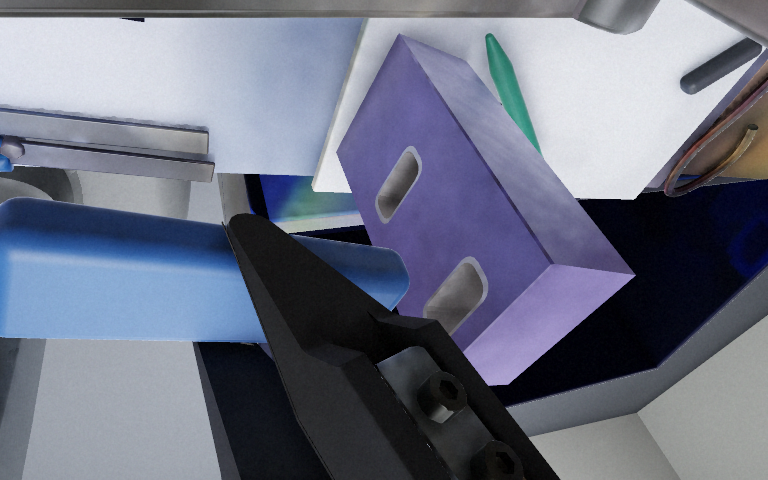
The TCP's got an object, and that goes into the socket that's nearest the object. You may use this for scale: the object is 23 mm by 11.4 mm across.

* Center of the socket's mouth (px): [453, 301]
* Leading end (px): [386, 298]
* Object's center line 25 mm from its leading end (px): [274, 289]
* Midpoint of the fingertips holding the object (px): [218, 265]
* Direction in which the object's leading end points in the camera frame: [0.83, 0.13, 0.54]
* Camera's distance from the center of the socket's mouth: 13.9 cm
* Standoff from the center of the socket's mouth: 31.6 mm
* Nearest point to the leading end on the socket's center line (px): [351, 295]
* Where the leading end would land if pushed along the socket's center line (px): [492, 305]
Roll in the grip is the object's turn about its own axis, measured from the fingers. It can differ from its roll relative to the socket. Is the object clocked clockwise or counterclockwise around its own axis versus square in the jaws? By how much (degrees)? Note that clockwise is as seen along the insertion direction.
0.5 degrees counterclockwise
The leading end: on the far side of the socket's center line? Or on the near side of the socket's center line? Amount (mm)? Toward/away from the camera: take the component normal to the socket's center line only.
14.7 mm to the near side
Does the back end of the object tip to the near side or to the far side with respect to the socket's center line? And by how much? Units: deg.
0.2 degrees to the far side
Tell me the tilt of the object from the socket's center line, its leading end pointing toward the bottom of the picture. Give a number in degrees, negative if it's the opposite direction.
0.7
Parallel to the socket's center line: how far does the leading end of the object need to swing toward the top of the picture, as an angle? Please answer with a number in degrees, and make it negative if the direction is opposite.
0.7
